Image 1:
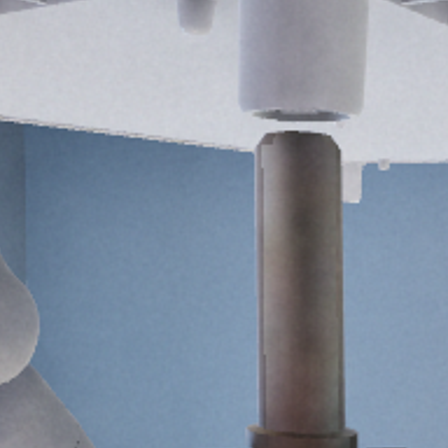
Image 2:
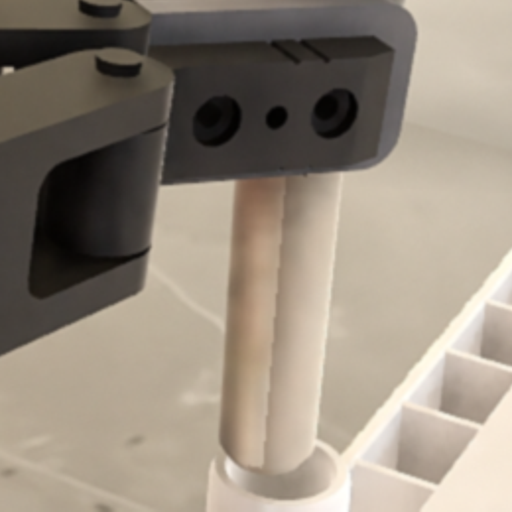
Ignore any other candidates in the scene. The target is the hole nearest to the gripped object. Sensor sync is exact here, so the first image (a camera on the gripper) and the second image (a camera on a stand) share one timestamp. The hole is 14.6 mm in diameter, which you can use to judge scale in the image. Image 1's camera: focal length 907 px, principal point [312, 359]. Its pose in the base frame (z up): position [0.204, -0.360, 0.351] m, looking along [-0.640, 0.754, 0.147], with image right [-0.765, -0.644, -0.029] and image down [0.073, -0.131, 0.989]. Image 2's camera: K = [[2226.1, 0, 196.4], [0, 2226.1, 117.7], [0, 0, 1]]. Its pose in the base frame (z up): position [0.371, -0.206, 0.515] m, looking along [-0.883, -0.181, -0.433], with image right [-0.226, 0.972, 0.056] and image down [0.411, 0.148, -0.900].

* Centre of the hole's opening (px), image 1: [300, 116]
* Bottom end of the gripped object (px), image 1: [298, 133]
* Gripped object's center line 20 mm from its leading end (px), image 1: [295, 261]
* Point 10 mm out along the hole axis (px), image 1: [299, 179]
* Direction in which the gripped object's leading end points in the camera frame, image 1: [0.02, -0.99, -0.15]
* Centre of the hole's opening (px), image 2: [281, 467]
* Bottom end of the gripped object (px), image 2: [263, 455]
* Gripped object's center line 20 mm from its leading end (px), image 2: [274, 332]
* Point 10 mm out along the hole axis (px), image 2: [286, 407]
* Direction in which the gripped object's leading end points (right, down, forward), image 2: [-0.06, 0.90, 0.42]
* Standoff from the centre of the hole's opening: 3 mm
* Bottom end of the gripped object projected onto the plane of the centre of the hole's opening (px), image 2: [262, 473]
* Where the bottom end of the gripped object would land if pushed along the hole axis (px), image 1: [298, 113]
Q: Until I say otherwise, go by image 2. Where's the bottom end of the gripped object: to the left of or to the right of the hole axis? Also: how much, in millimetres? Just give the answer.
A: 3 mm left
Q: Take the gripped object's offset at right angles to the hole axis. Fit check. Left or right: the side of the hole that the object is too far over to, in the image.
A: Left
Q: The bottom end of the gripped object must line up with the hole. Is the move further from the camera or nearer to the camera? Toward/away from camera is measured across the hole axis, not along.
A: Further
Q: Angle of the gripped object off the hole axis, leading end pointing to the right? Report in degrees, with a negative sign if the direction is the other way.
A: -0.1
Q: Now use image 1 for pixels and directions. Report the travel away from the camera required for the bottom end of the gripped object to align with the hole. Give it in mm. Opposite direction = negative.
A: 3
